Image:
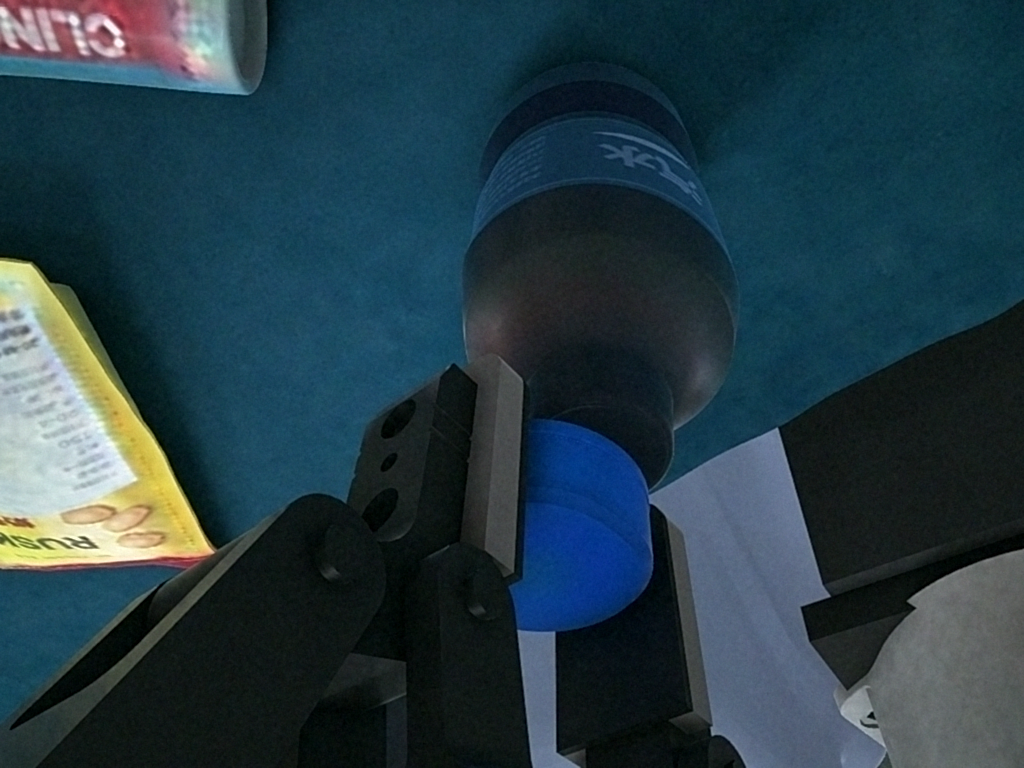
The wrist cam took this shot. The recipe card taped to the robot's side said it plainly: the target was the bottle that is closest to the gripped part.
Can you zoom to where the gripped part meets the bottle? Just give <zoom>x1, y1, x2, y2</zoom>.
<zoom>300, 180, 820, 700</zoom>
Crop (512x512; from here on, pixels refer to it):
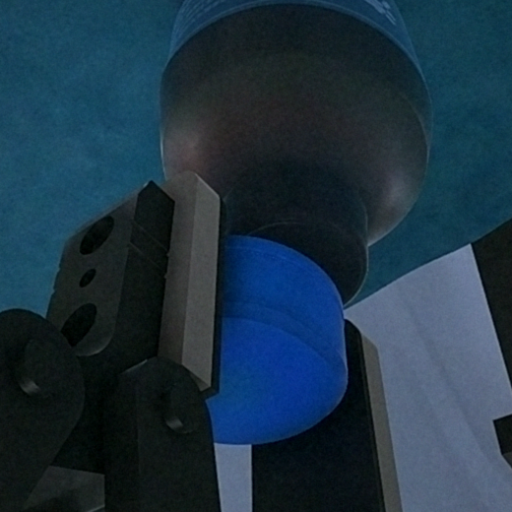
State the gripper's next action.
Swing the gripped part's rear end 3° nearer to the camera, pivoting on its leading end. Shift the gripped part 9.3 mm to the right and 8.8 mm further from the camera. Then push it straight on.
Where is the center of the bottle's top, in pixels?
(292, 273)
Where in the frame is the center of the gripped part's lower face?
(237, 310)
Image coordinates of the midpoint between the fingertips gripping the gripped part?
(239, 312)
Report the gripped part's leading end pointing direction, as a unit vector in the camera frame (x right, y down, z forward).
[0.03, -0.66, 0.75]
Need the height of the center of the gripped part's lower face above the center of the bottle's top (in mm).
18.2 mm
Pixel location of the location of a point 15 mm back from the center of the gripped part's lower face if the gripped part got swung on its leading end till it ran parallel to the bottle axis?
(233, 385)
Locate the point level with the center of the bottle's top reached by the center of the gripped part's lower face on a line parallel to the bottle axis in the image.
(240, 236)
